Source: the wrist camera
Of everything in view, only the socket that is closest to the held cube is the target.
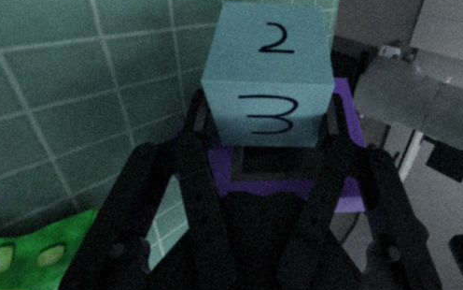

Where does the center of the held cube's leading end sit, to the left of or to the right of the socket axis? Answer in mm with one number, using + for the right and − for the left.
-13
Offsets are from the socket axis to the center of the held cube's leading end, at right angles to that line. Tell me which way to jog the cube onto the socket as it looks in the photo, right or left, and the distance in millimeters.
Right, 13 millimeters
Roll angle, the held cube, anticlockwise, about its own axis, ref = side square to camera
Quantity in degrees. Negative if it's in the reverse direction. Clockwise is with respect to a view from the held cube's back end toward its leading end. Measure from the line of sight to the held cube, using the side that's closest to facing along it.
-2
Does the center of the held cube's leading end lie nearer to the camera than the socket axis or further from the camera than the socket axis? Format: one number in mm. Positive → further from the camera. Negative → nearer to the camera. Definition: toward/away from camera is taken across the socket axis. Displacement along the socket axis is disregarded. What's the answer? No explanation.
15
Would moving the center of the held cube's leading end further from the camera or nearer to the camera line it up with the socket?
nearer
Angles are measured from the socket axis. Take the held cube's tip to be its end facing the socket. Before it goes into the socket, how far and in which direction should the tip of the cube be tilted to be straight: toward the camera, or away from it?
2° toward the camera
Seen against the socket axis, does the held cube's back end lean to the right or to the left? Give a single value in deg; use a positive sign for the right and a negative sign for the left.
1
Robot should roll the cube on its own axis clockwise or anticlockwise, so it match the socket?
anticlockwise
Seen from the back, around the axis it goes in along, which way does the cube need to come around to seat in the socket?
Counterclockwise
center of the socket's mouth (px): [287, 125]
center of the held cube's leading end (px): [270, 105]
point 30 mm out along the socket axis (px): [288, 101]
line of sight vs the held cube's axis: 35 degrees
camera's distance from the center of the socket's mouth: 18.5 cm
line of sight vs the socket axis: 33 degrees
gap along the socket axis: 5 mm
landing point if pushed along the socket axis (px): [270, 109]
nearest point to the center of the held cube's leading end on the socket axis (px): [287, 121]
